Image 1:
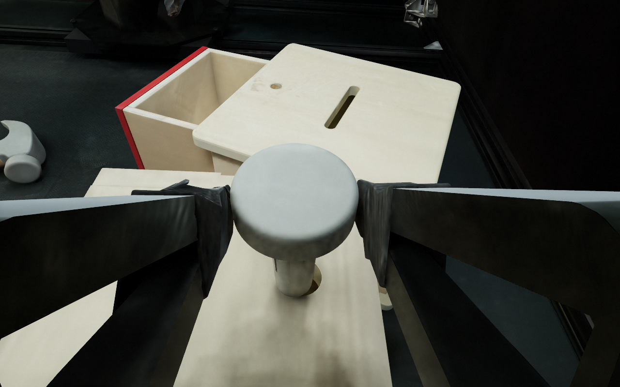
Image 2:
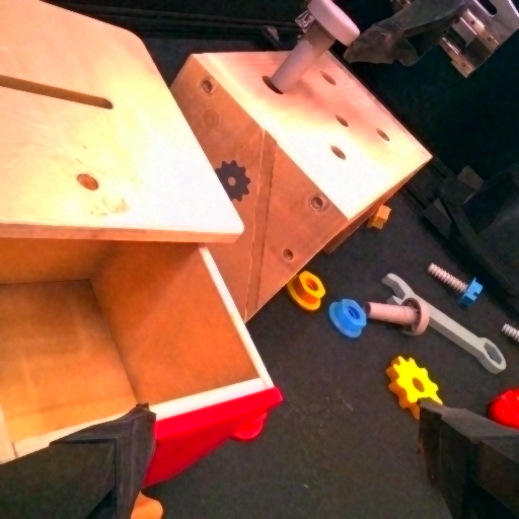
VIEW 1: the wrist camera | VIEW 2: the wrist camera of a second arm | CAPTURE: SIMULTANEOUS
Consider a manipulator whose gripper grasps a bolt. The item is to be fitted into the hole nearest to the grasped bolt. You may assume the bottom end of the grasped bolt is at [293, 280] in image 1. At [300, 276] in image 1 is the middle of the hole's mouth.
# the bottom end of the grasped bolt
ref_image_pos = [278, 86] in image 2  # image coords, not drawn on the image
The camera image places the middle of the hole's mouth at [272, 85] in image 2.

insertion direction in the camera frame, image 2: [-0.58, 0.61, 0.55]
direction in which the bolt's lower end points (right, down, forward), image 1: [-0.04, 0.62, 0.78]
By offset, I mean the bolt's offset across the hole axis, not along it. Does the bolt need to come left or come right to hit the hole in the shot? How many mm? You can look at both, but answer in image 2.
Left, 3.0 mm
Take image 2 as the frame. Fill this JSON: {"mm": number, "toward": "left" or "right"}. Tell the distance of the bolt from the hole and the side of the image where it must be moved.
{"mm": 3.0, "toward": "left"}
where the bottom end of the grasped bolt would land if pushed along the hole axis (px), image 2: [277, 87]
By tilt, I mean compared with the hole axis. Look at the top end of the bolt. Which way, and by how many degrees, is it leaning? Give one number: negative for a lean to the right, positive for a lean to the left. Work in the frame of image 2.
-2.5°
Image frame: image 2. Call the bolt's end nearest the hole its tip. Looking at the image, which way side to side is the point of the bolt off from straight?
Left
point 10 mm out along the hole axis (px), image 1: [301, 261]
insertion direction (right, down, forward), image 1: [-0.06, 0.69, 0.72]
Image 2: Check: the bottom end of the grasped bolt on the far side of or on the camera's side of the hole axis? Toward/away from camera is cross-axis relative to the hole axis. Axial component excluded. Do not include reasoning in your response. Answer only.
far side
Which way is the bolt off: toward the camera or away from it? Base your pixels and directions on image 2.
Away from the camera, 1.5 mm.
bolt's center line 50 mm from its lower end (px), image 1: [294, 198]
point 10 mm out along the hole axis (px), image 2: [282, 72]
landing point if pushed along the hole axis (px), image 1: [293, 281]
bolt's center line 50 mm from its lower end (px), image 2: [333, 20]
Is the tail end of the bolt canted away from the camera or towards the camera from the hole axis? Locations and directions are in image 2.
away
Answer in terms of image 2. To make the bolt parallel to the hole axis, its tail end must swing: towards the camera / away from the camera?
towards
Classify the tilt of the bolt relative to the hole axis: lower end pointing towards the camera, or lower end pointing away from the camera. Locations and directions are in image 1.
away
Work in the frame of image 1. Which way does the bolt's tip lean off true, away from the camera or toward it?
Away
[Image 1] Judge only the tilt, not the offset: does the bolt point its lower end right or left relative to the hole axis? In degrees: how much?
right, 0.7 degrees
